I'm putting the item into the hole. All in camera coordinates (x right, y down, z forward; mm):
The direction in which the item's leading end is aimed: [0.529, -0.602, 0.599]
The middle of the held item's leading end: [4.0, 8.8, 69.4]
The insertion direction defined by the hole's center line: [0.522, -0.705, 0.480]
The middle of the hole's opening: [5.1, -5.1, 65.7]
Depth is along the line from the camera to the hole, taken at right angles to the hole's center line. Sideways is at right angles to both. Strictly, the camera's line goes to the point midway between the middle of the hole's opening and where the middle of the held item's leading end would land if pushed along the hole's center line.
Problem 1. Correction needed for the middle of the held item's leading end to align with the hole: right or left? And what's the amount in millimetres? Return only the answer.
7 mm left
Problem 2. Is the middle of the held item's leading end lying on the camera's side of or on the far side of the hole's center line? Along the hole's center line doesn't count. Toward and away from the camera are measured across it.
far side
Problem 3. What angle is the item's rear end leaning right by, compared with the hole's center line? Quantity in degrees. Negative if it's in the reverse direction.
-3.2
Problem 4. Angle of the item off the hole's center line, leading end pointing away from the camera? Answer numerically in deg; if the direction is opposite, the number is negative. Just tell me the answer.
8.5
